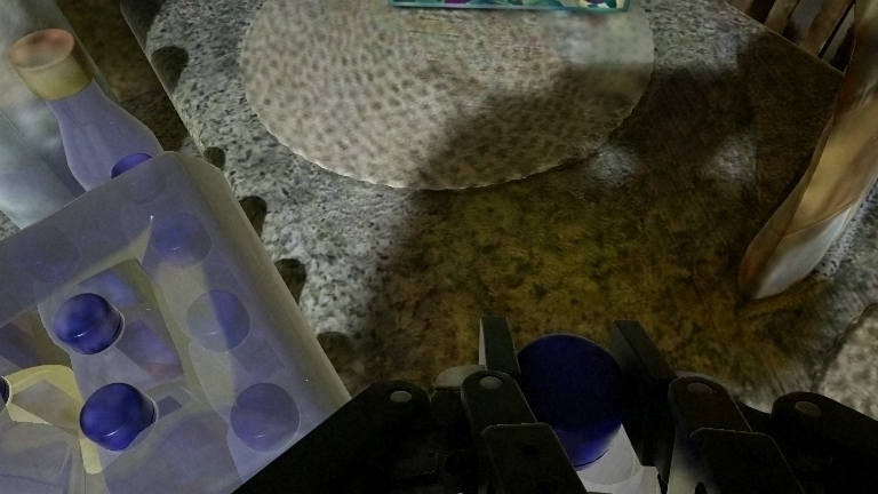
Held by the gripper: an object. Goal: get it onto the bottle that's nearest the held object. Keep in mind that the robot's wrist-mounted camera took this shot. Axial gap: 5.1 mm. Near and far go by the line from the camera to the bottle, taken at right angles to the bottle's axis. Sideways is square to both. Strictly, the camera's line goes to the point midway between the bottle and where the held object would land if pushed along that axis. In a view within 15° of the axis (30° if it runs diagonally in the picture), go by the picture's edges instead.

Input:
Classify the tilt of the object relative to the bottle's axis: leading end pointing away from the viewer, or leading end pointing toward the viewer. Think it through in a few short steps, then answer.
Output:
If it were straight, the object would be seen about 20° from end-on
It's seen about 27° from end-on
Its top leans 27 - 20 = 7° away from the viewer, so its leading end points toward the viewer
=> toward
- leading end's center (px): (558, 416)
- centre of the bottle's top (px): (599, 434)
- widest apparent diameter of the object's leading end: 118 px
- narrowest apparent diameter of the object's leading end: 102 px
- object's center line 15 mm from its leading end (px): (566, 389)
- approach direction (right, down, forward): [0.05, 0.57, 0.82]
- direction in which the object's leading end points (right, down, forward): [0.01, 0.67, 0.75]
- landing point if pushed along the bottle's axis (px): (556, 422)
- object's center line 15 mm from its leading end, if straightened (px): (565, 396)
